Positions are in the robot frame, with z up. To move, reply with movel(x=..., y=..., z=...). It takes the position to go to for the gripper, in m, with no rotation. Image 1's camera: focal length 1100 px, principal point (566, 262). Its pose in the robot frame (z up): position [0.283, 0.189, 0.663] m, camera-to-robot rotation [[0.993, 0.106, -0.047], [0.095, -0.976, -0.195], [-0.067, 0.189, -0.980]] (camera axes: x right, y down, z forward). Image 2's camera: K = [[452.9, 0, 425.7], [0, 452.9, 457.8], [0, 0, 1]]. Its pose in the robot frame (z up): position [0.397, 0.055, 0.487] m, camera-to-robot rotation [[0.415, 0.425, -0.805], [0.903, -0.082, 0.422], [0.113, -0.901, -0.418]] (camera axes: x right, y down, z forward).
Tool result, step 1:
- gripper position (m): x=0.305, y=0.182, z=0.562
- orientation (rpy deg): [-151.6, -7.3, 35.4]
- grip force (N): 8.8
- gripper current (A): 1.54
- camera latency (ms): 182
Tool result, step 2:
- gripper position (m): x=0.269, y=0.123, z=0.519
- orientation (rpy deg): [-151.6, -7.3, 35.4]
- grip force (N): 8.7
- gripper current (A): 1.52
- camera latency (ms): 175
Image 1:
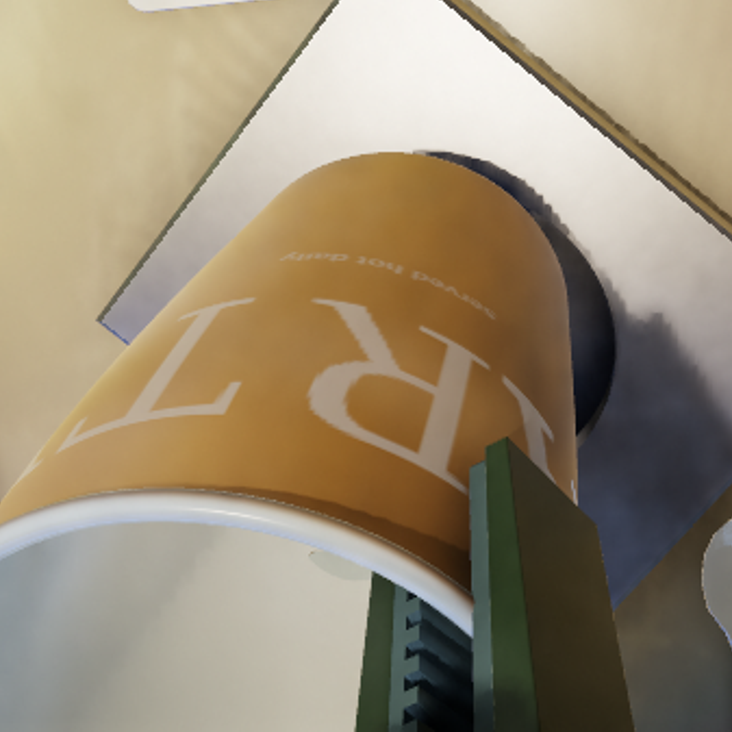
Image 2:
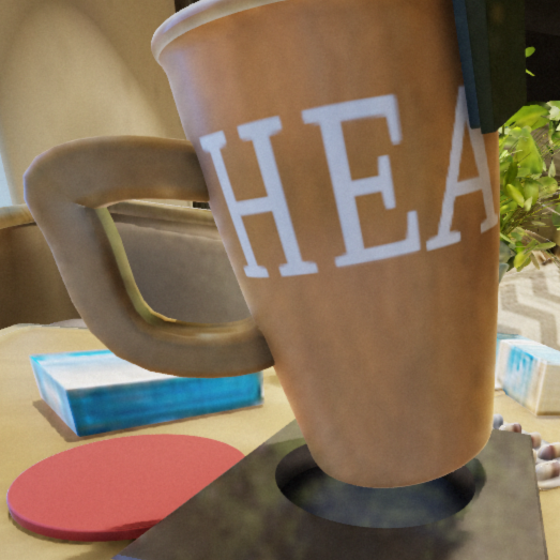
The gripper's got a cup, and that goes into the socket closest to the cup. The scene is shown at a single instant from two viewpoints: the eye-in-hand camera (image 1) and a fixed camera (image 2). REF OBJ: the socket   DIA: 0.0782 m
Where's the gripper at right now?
x=0.269, y=0.123, z=0.519
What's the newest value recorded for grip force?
8.7 N
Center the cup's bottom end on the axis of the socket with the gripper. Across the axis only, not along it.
movel(x=0.280, y=0.109, z=0.519)
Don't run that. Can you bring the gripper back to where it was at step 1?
movel(x=0.305, y=0.182, z=0.562)
